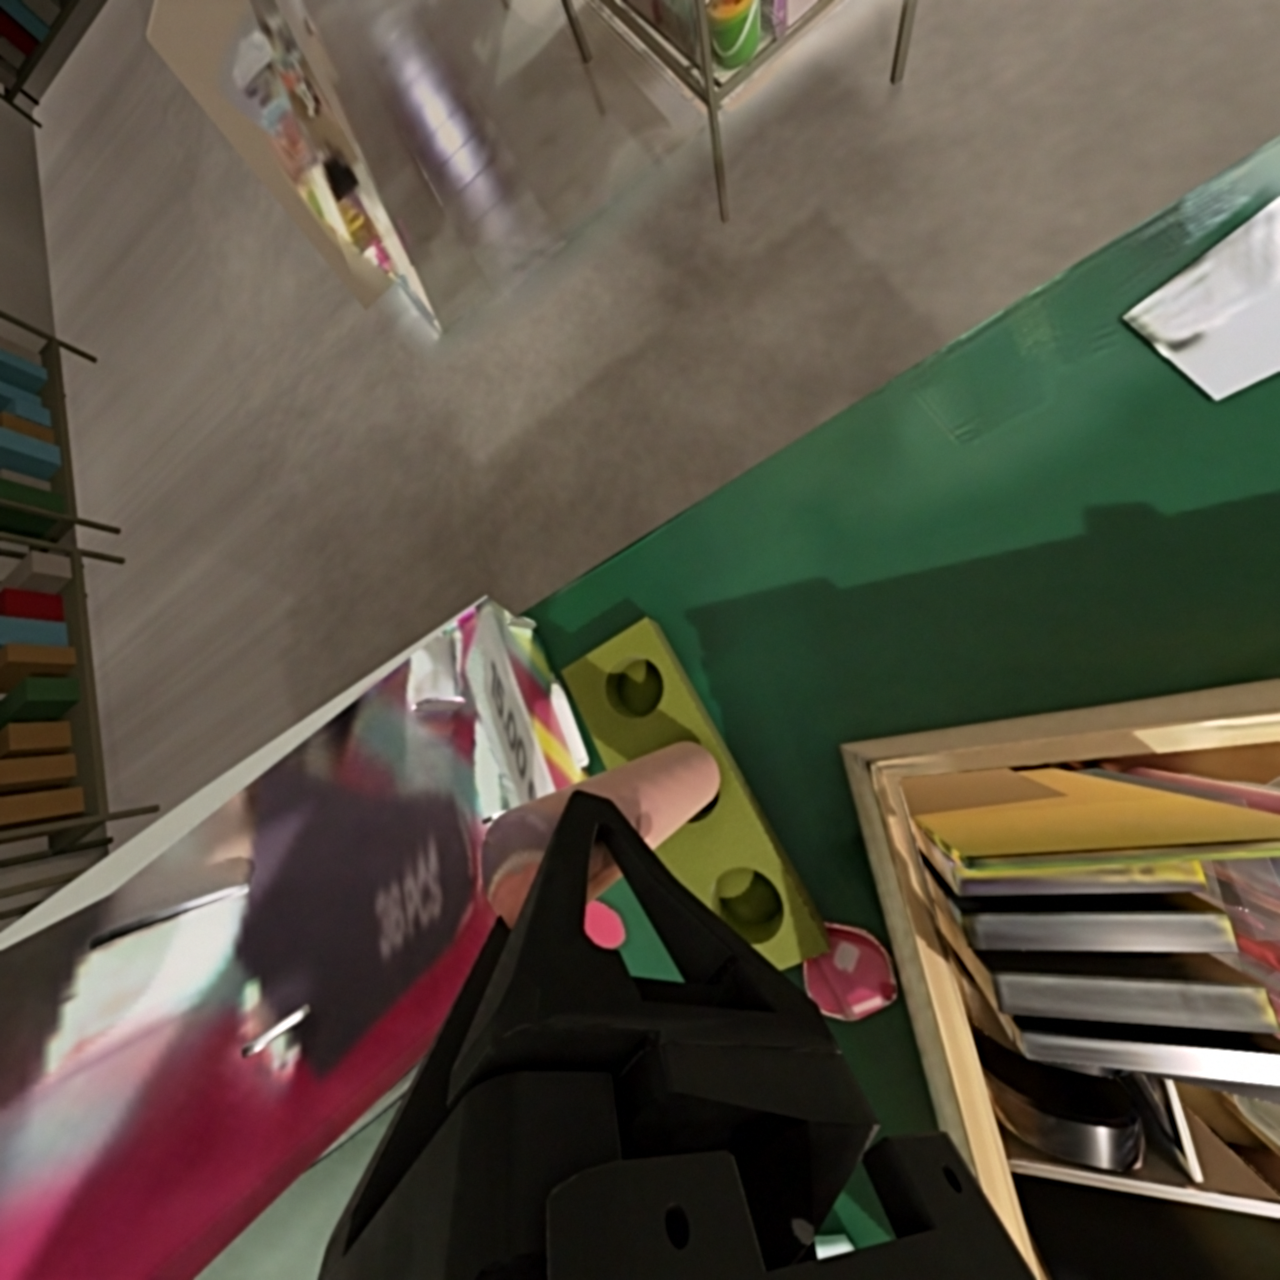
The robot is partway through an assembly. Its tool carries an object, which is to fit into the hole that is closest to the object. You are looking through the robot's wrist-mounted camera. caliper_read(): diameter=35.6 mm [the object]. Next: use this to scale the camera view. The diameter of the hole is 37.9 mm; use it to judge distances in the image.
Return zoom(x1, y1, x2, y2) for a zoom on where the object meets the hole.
zoom(580, 680, 760, 860)
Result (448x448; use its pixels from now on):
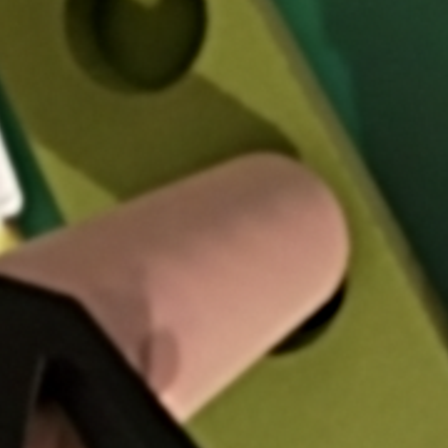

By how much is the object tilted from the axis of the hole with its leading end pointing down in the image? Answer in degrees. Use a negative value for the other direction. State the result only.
-4

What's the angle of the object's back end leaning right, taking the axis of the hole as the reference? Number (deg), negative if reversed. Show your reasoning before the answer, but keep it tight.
Leading end at x=272, y=233
50 mm back along its center line: x=168, y=294
If it were straight, that would be at x=214, y=282
The difference has a component of 47.4 px left
At about 5.35 px/mm, that's 47.4 / 5.35 = 8.9 mm
Its back end leans asin(8.9 / 50) = 10° that way, so its leading end points right
Final answer: -10

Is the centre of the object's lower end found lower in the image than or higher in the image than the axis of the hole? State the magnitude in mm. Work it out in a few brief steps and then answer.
Leading end at x=272, y=233, hole at x=263, y=268
Gap along the axis ≈ 7.8 mm
Pushed straight in, it lands at x=279, y=227
Its miss has a component of 42.8 px up in the image
Scale that way ≈ 4.49 px/mm
Offset = 42.8 / 4.49 = 9.5 mm
Final answer: higher, 9.5 mm

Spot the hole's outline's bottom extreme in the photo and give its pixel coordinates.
x=264, y=355

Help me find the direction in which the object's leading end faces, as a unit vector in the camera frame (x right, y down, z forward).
[0.48, 0.06, 0.88]

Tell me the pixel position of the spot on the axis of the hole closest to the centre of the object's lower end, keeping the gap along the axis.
x=256, y=276
